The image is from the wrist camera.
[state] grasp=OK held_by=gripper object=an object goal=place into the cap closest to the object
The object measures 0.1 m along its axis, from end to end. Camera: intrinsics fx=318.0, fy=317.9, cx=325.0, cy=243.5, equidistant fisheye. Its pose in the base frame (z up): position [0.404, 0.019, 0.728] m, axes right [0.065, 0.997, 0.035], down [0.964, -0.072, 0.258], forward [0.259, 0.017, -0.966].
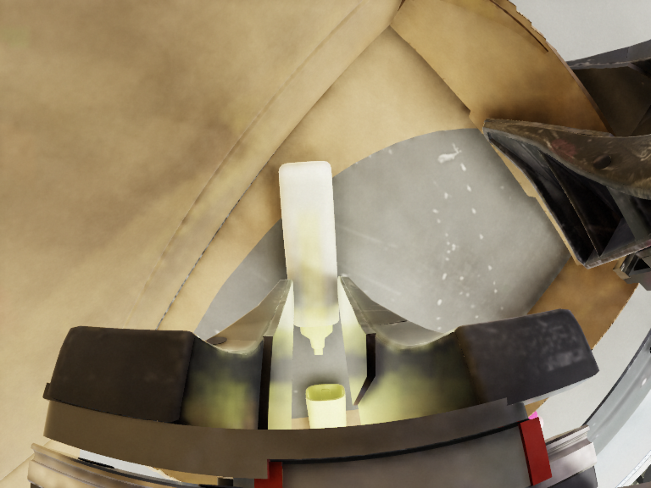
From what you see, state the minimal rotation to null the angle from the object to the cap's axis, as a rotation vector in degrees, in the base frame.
[0, -3, 1]
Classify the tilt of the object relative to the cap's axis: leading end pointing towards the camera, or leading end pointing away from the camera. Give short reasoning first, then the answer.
Leading end at (318, 354)
50 mm back along its center line: (311, 269)
If it were straight, that would be at (310, 267)
The difference has a component of 1.8 px towards the camera
At about 0.69 px/mm, that's 1.8 / 0.69 = 2.6 mm
Its back end leans asin(2.6 / 50) = 3° that way, so its leading end points away from the camera
Answer: away
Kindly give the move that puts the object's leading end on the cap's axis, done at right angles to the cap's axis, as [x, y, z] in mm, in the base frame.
[0.0, 1.6, -2.9]
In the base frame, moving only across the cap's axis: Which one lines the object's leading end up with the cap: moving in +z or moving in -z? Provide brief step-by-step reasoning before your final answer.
Move right ≈ 1.7 mm, along [0.00, 1.00, -0.03]
Move away from the camera ≈ 2.9 mm, along [0.00, -0.03, -1.00]
z: 1.7 × -0.03 + 2.9 × -1.0 = -3.0 mm
Answer: -z
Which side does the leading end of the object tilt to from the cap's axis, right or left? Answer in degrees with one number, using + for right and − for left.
0
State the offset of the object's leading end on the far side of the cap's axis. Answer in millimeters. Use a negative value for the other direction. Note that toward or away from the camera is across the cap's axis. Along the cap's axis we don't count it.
-2.9
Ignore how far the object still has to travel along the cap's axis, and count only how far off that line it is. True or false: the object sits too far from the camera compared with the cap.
False
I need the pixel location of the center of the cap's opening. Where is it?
(325, 392)
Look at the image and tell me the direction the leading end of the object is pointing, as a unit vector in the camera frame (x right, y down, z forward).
[0.05, 0.95, 0.31]
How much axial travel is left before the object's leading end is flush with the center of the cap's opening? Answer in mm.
30.8 mm
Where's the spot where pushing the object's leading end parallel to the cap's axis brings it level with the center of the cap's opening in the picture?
(322, 395)
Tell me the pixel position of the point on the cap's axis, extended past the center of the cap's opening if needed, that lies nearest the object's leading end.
(321, 351)
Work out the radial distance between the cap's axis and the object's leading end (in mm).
3.3
